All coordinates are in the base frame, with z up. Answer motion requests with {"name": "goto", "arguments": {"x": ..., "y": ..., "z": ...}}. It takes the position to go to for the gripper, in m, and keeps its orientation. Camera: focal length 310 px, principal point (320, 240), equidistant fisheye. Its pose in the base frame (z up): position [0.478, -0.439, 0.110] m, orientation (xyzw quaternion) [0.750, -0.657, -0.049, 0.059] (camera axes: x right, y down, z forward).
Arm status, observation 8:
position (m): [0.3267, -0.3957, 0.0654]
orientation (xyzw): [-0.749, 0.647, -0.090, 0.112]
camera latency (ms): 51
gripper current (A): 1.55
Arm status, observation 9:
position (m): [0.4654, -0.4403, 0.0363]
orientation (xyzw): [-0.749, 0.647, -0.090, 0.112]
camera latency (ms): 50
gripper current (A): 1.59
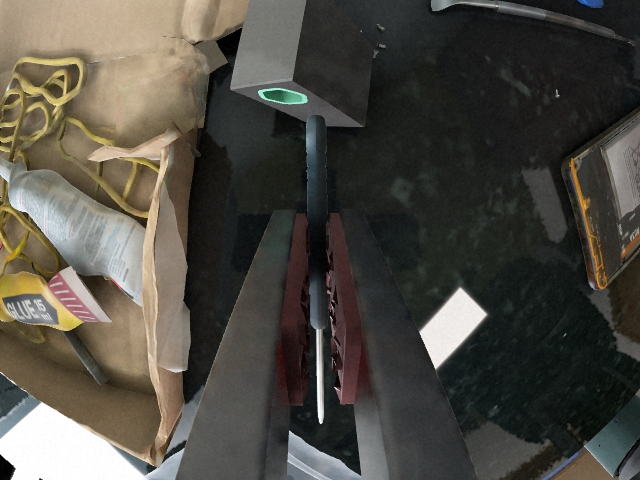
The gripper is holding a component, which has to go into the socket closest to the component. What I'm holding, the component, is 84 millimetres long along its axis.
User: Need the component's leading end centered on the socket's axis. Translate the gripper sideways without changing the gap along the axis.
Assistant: {"name": "goto", "arguments": {"x": 0.4653, "y": -0.4312, "z": 0.0328}}

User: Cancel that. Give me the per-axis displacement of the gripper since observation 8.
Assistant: [0.1387, -0.0446, -0.0291]

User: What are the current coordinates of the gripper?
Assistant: [0.4654, -0.4403, 0.0363]

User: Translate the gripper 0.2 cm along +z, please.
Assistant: {"name": "goto", "arguments": {"x": 0.4654, "y": -0.4403, "z": 0.0383}}
